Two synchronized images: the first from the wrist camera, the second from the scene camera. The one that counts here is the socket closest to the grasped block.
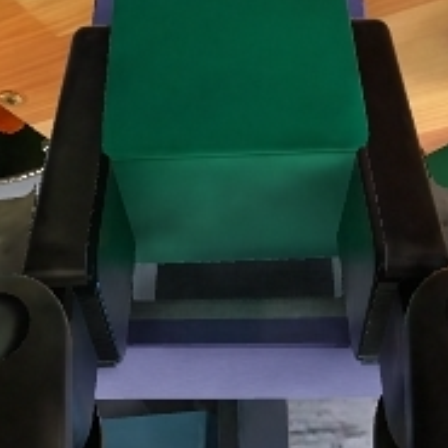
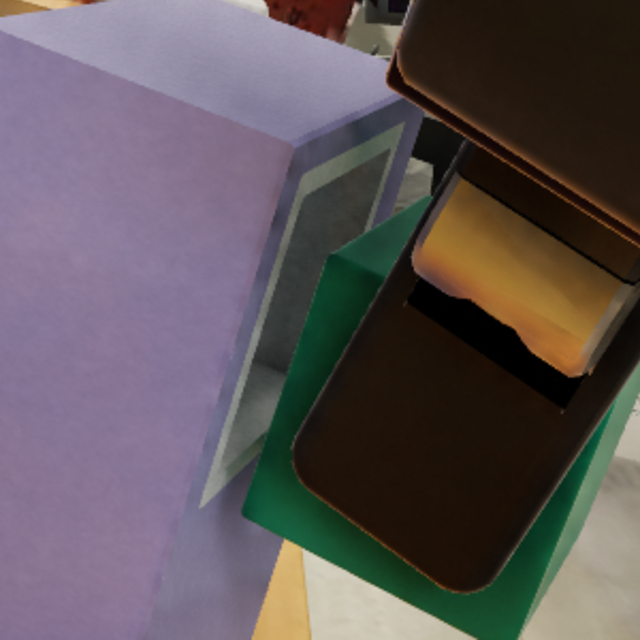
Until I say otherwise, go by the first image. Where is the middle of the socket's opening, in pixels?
(236, 201)
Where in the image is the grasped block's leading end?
(235, 169)
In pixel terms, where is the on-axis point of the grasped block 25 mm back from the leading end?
(231, 68)
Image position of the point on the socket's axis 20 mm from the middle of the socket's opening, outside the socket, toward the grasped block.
(225, 134)
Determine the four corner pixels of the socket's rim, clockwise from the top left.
(146, 121), (328, 114), (343, 297), (132, 300)
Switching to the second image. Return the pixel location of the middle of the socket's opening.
(309, 302)
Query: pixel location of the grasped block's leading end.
(336, 345)
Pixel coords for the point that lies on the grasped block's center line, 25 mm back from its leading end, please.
(558, 451)
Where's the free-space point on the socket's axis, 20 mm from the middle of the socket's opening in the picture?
(488, 376)
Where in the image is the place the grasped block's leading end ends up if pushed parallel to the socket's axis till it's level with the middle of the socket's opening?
(299, 330)
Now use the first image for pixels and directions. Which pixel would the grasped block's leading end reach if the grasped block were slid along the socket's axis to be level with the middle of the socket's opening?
(237, 182)
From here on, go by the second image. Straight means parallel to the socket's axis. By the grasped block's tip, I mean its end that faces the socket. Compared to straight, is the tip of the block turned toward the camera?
No
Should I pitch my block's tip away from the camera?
No.
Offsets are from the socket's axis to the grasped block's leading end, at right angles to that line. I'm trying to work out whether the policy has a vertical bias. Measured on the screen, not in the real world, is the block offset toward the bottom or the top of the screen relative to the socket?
Bottom
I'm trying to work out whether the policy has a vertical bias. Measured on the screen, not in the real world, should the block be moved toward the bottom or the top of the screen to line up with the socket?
Top
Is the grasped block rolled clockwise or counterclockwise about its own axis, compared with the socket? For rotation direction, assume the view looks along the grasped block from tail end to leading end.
Counterclockwise
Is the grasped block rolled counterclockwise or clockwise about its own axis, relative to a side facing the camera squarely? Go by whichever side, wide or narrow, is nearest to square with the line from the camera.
Counterclockwise
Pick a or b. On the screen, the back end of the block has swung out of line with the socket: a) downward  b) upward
a
